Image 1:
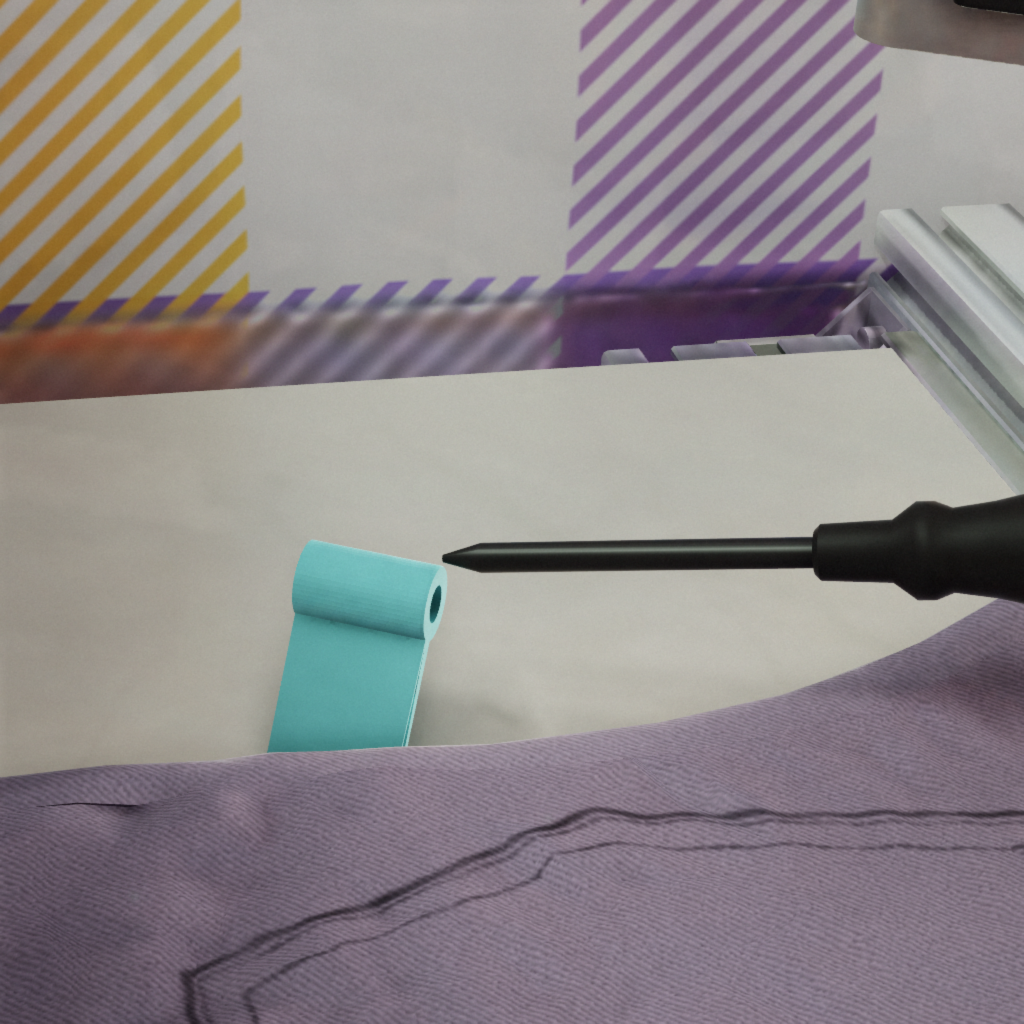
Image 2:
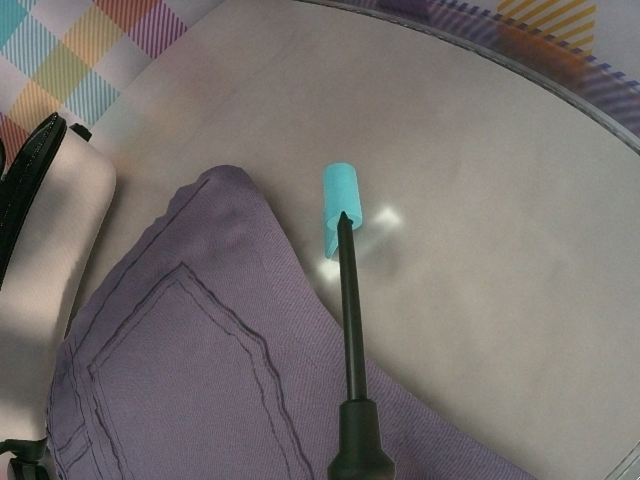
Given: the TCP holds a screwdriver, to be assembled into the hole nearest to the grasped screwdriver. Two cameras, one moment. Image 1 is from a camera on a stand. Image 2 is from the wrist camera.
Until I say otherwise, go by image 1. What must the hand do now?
Tilt the screwdriver's rear end 12° toward the bottom of the picture and 4° to the far side, pivoting on its leading end. Move the screwdriver 8 mm toward the bottom of the picture and 2 mm to the far side. Then push it straight in.
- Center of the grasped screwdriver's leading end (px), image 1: (443, 558)
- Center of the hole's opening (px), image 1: (435, 604)
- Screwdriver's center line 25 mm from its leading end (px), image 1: (581, 556)
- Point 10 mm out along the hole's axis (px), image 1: (489, 615)
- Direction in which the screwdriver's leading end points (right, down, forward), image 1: [-0.96, 0.02, 0.27]
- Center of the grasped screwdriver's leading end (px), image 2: (343, 212)
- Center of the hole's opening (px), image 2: (344, 223)
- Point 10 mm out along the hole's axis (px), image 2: (347, 246)
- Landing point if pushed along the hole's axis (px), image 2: (343, 211)
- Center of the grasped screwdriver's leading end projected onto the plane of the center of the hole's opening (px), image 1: (441, 558)
